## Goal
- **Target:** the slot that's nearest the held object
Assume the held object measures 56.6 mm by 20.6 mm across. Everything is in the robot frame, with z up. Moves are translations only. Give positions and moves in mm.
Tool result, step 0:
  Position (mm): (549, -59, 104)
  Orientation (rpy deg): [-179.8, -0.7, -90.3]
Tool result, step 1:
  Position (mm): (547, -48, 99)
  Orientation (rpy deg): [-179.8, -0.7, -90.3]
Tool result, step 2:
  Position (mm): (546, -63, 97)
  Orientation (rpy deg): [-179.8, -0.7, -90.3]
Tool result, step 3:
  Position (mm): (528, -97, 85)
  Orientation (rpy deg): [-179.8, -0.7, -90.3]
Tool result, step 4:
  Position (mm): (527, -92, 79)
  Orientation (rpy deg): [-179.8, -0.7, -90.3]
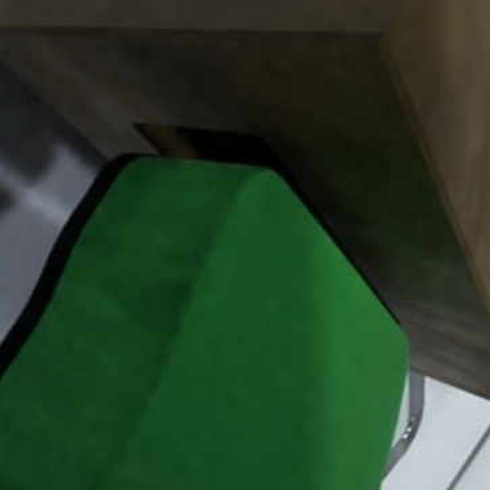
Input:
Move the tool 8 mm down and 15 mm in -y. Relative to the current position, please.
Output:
(0, -15, -8)
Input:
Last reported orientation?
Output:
[-179.8, -0.7, -90.3]
